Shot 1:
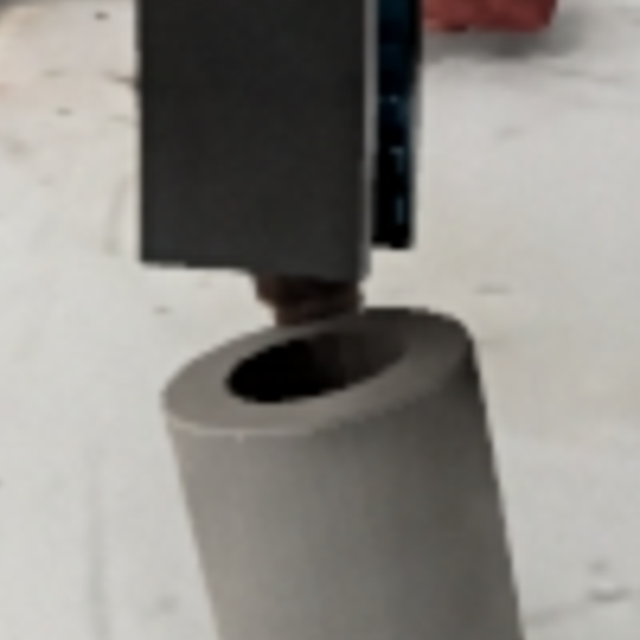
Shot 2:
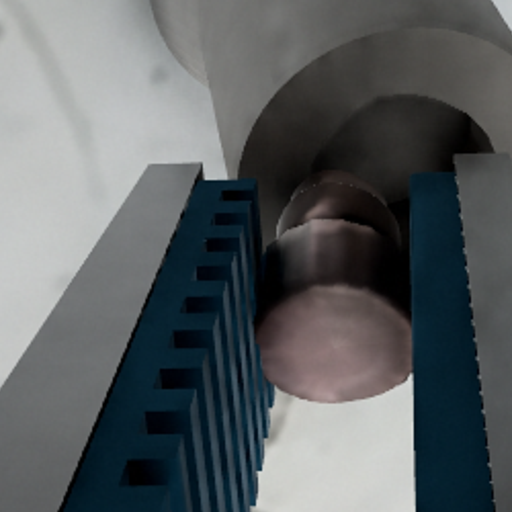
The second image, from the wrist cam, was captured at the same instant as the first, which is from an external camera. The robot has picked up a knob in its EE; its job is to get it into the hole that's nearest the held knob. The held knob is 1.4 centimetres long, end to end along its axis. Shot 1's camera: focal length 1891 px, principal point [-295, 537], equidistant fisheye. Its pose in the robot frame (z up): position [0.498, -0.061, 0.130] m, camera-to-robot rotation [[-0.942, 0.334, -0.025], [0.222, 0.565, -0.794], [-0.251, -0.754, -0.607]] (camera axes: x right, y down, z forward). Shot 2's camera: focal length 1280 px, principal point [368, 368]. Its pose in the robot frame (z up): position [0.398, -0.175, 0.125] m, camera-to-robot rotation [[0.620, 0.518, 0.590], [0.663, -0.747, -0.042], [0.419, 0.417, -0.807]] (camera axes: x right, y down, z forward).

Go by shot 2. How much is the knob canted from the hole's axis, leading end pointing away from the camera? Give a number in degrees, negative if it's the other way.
-3
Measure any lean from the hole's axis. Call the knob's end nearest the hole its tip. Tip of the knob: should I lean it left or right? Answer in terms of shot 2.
Left.
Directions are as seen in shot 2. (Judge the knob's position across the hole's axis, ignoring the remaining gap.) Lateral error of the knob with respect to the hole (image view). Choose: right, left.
Left
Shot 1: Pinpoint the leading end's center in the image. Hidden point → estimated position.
[320, 317]
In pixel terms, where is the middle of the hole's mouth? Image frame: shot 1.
[315, 364]
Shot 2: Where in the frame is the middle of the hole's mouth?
[402, 183]
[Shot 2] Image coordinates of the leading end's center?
[337, 209]
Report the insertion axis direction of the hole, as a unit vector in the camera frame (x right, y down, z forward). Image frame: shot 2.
[-0.19, -0.63, 0.75]
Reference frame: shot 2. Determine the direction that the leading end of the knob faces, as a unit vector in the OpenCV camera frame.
[0.01, -0.72, 0.69]
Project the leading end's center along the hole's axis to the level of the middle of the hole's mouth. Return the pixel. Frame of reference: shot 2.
[333, 194]
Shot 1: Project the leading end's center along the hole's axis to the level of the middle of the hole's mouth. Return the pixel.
[325, 340]
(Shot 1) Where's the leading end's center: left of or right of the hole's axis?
Right
